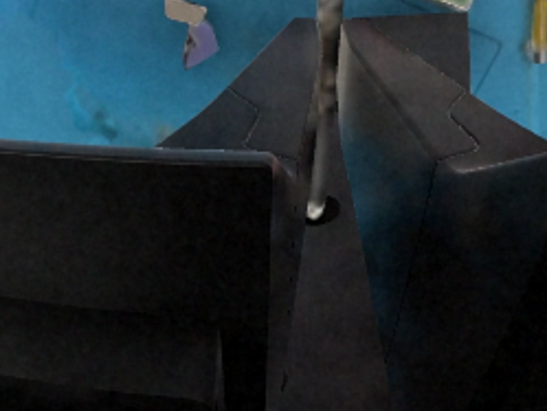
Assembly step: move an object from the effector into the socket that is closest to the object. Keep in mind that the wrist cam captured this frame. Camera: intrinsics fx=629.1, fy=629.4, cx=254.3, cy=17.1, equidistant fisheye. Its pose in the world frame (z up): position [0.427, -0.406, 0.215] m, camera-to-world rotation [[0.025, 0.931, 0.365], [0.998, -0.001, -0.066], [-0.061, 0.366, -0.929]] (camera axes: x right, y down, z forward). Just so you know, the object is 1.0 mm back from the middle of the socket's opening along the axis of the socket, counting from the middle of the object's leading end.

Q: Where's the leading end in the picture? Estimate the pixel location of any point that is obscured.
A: [313, 213]
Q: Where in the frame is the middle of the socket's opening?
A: [317, 209]
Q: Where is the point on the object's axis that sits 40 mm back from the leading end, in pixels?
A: [328, 47]
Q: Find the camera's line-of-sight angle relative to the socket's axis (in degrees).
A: 51°
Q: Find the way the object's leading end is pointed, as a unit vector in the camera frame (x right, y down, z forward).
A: [-0.01, 0.89, 0.45]
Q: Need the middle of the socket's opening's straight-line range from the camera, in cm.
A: 13.6 cm
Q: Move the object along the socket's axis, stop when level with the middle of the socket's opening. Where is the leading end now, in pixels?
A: [313, 216]
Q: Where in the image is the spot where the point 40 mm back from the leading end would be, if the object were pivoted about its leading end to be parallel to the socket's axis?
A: [283, 40]
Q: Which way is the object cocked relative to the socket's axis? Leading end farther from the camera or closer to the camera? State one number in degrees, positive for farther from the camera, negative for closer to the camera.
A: 6
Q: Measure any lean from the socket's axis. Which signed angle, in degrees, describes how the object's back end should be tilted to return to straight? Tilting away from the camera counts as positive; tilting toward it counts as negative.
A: +6°
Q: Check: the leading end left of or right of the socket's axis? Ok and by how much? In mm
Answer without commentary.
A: Left, 0.9 mm
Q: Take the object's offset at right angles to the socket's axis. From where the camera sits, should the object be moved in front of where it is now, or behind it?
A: behind
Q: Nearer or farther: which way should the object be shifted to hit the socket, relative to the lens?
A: Farther
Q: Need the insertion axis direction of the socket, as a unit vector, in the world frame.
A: [0.99, 0.15, 0.00]
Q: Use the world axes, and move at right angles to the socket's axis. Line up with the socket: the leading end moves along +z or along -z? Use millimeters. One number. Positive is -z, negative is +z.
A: 2.2
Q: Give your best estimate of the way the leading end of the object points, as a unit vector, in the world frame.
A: [0.99, -0.04, -0.09]
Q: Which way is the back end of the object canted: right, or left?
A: It's canted right.
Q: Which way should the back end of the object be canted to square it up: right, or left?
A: It should be canted left.
